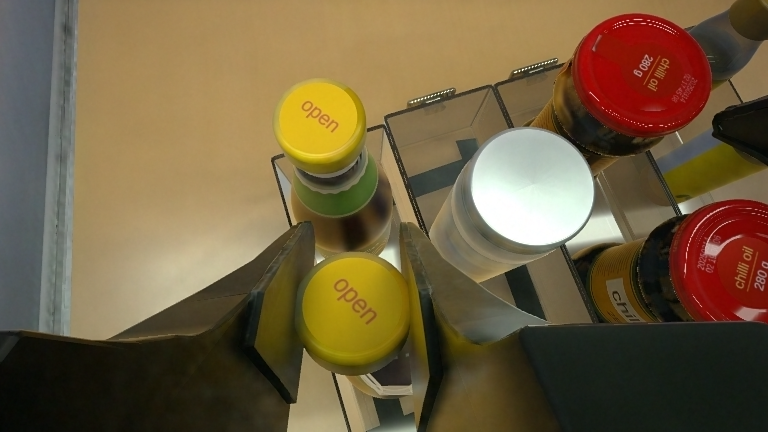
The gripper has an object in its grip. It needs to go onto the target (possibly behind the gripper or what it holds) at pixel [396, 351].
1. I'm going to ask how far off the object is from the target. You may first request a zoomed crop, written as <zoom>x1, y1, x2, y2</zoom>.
<zoom>210, 182, 460, 432</zoom>
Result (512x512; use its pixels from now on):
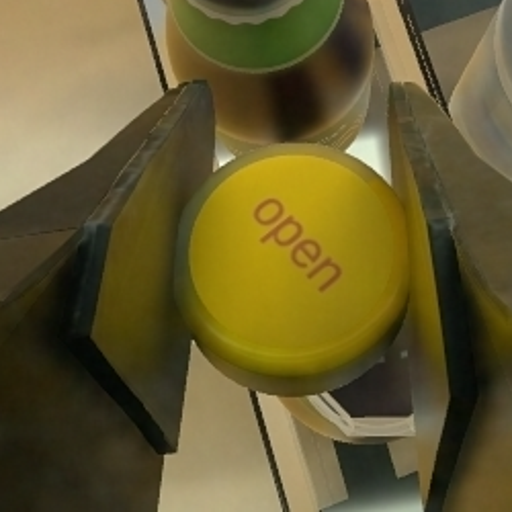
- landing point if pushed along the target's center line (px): (299, 280)

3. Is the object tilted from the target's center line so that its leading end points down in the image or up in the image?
down
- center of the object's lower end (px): (296, 280)
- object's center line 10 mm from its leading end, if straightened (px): (292, 279)
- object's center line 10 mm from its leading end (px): (293, 254)

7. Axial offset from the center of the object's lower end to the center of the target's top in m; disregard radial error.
Hard to tell from nearly end-on: roughly 0.0030 to 0.0180 m. A side view would help.
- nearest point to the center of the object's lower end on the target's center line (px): (384, 351)

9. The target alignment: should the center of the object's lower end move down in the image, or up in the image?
down

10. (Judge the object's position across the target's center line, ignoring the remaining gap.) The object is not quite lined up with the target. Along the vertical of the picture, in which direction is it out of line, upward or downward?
Upward
